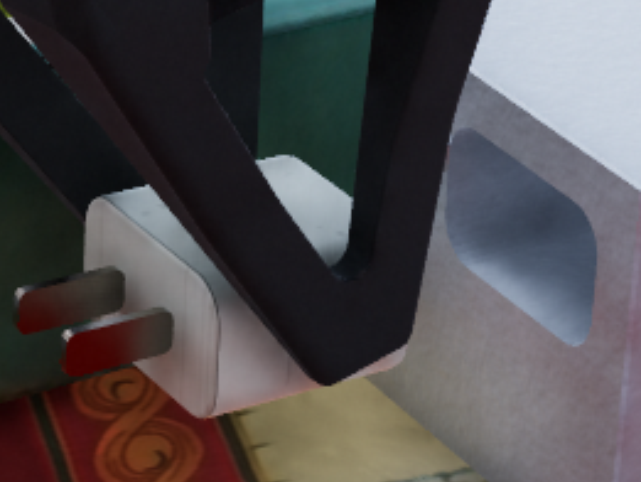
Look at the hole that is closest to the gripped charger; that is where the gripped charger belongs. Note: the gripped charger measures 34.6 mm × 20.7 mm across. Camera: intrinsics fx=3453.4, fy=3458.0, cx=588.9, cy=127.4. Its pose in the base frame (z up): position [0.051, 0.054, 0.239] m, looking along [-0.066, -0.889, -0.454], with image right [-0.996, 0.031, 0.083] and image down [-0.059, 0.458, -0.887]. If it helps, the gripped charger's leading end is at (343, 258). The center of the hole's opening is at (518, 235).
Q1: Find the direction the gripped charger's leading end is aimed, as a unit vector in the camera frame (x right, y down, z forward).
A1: [0.80, -0.19, 0.57]

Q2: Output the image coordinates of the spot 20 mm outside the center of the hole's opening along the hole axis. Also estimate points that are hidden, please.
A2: (396, 268)

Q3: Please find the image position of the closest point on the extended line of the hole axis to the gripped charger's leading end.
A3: (375, 274)

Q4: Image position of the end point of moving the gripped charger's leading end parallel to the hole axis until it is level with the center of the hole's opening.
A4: (485, 220)

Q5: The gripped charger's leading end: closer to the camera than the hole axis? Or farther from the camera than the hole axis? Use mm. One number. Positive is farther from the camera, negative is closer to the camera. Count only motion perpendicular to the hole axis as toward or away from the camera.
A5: +7.5

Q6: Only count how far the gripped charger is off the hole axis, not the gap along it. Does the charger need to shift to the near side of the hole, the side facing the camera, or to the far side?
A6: near

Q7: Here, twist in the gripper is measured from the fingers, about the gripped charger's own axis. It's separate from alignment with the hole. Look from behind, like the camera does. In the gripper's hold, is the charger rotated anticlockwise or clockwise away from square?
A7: It's rotated clockwise by 8 degrees.

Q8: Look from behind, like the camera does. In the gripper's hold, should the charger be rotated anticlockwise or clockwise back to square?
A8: It should be rotated anticlockwise by 8 degrees.

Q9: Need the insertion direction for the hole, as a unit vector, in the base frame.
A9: [-0.83, -0.56, 0.00]

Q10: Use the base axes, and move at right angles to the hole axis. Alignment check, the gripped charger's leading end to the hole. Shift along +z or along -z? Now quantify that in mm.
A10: +z, 1.6 mm

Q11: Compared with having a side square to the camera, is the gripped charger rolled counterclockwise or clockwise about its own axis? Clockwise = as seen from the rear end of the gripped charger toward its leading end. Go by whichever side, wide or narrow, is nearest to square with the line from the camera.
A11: clockwise

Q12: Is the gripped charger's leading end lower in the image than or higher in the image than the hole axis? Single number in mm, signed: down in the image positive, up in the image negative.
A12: -3.2

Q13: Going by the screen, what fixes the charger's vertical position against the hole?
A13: Bring it lower

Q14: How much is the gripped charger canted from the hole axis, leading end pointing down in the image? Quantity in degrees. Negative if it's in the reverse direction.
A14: +1

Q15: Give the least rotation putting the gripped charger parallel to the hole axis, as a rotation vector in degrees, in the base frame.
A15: [-1, 1, 0]

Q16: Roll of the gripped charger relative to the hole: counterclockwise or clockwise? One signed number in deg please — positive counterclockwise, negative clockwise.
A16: +1

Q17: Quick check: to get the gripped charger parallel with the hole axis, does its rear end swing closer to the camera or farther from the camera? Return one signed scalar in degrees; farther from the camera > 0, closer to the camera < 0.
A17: +1

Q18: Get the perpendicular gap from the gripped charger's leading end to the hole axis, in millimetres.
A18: 8.1 mm
